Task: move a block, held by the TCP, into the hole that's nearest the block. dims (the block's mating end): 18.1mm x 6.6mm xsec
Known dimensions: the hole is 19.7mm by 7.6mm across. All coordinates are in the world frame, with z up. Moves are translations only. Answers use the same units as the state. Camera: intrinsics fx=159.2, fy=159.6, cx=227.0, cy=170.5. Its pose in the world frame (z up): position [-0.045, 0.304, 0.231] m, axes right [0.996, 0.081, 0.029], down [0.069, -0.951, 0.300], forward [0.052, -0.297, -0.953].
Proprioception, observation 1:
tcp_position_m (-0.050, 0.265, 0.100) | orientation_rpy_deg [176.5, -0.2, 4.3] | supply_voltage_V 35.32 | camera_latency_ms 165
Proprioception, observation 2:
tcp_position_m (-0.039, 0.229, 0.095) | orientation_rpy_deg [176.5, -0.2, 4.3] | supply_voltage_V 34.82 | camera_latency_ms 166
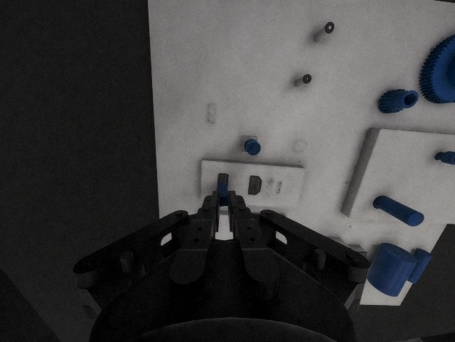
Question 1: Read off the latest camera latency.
166 ms
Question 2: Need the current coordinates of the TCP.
(-0.039, 0.229, 0.095)
